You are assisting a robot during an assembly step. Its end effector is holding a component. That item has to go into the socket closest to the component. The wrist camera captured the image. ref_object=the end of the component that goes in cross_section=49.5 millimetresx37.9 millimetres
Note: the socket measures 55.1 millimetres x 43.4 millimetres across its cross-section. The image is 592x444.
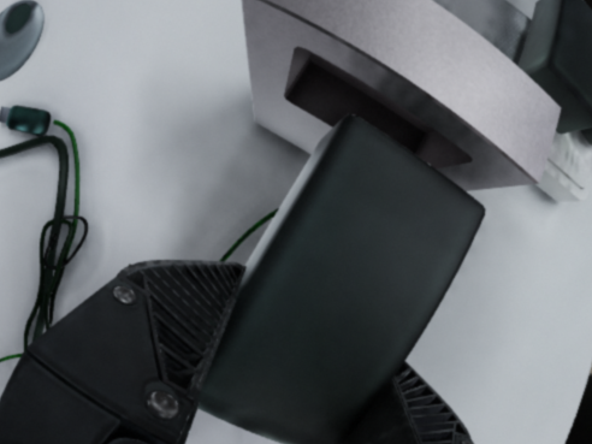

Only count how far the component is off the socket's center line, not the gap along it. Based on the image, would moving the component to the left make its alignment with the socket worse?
No

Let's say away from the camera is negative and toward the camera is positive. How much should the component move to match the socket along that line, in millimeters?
+5 mm

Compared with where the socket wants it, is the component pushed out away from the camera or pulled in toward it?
Pushed out

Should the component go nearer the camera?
Yes
